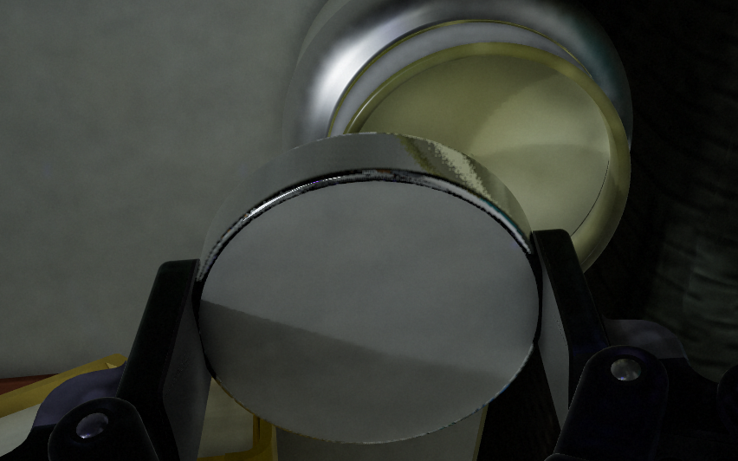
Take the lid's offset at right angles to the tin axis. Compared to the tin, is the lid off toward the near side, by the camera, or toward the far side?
Toward the far side, 8 mm.
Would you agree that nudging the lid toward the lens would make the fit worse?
No
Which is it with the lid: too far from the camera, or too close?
Too far from the camera, 8 mm.
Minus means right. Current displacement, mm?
25 mm
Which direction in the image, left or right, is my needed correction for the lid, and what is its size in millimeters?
Right, 25 mm
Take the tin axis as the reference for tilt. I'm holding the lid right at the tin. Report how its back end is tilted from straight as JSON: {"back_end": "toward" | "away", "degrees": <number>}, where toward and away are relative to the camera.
{"back_end": "away", "degrees": 6}
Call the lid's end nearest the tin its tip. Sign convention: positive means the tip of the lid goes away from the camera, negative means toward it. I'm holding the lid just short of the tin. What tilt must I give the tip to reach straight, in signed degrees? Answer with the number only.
6
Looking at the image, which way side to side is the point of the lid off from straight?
Right
